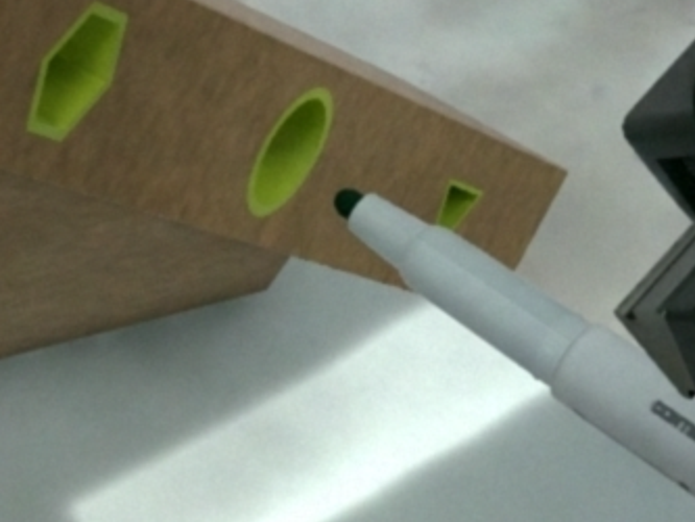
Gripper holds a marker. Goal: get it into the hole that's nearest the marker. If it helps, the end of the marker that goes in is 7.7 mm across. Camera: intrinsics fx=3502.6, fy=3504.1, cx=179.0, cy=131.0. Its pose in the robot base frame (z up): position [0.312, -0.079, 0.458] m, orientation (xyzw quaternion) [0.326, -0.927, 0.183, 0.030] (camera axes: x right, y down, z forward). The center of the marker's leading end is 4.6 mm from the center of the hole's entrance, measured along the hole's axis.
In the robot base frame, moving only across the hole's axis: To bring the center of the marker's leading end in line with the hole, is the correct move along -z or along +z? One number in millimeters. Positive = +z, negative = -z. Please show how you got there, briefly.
Move toward the bottom of the picture ≈ -1.6 mm, along [-0.15, 0.92, -0.37]
Move to the far side ≈ -7.5 mm, along [-0.33, -0.40, -0.85]
z: -1.6 × -0.37 + -7.5 × -0.85 = 7.0 mm
Final answer: 7.0
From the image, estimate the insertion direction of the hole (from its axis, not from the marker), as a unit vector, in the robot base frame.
[0.93, 0.00, -0.36]
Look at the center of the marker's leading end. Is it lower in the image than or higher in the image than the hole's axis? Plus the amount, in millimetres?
1.6 mm lower
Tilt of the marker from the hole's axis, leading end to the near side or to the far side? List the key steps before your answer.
If it were straight, the marker would be seen about 69° from end-on
It's seen about 66° from end-on
Its back end leans 69 - 66 = 3° to the near side, so its leading end points to the far side
Final answer: Far side
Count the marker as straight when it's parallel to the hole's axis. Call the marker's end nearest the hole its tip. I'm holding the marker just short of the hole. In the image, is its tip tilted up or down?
Up
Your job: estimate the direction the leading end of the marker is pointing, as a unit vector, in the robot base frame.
[0.92, -0.09, -0.38]
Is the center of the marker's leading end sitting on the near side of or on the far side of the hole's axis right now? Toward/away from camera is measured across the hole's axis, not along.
Far side
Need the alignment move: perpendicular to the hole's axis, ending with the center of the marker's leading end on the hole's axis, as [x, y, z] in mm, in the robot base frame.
[2.7, 1.6, 7.0]
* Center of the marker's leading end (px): (337, 194)
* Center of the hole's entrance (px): (290, 152)
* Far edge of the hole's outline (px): (309, 163)
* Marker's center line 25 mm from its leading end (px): (507, 311)
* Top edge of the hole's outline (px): (320, 99)
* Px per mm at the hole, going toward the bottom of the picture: 8.9
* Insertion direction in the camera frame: [-0.80, -0.46, 0.40]
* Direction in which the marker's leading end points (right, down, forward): [-0.74, -0.51, 0.44]
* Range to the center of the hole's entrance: 39.5 cm
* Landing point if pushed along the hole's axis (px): (304, 176)
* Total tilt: 5 degrees
